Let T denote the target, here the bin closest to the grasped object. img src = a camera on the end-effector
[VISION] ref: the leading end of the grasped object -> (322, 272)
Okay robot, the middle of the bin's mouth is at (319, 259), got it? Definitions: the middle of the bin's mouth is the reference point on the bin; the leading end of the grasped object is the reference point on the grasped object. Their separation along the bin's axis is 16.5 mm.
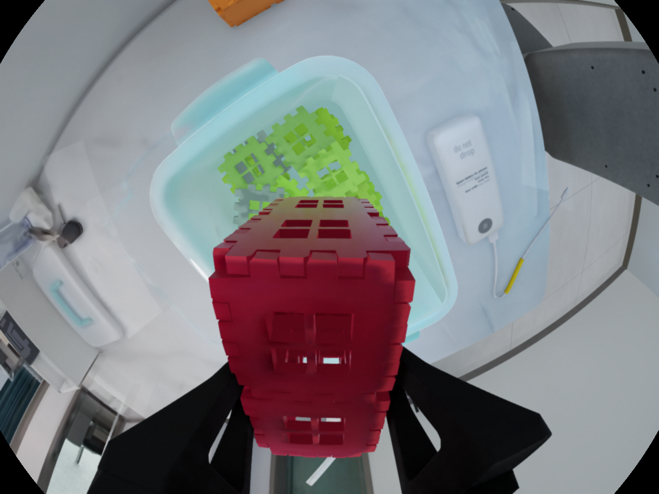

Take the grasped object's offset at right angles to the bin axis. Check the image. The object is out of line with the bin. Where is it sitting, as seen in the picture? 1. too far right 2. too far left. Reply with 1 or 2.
1
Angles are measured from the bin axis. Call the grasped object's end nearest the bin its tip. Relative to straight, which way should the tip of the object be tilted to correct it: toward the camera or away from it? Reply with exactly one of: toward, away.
toward
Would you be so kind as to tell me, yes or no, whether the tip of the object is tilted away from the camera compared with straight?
Yes
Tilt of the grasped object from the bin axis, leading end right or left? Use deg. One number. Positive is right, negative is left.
3
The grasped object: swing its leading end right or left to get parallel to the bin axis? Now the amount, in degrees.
left, 3°
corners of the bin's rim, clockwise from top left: (147, 194), (344, 56), (453, 307), (307, 369)
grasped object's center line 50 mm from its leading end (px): (319, 315)
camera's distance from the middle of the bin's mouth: 18.6 cm
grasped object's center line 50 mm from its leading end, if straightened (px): (325, 327)
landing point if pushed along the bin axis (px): (321, 259)
